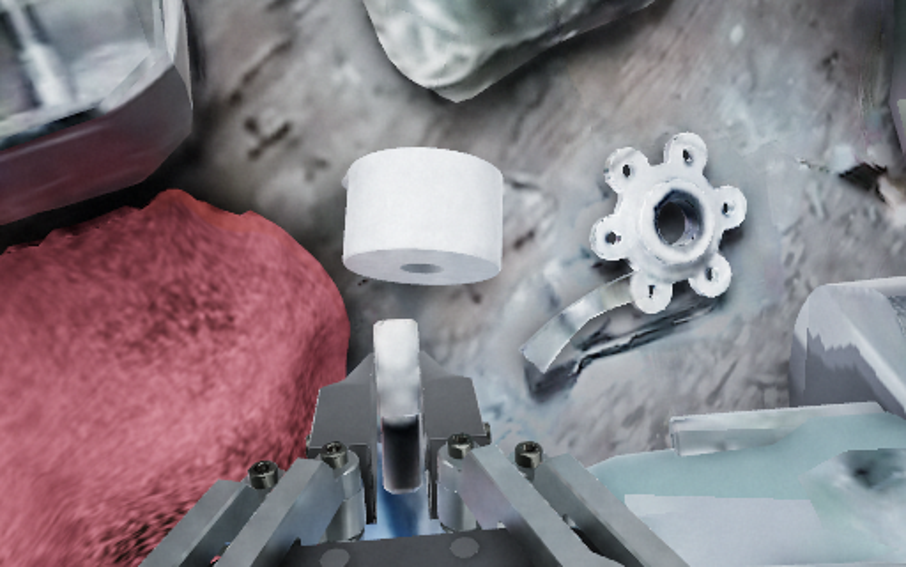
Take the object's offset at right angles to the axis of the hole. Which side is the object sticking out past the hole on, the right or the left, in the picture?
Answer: left
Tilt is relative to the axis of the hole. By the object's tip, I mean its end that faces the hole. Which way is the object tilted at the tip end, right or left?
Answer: Left
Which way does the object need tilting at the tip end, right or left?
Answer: Right
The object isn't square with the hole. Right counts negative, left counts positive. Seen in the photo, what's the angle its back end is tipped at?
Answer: -6°
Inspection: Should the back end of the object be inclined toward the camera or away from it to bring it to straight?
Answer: The back end should be inclined 8° toward the camera.
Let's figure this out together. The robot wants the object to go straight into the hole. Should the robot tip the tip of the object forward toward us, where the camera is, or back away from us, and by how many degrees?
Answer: Back away from us, 8 degrees.
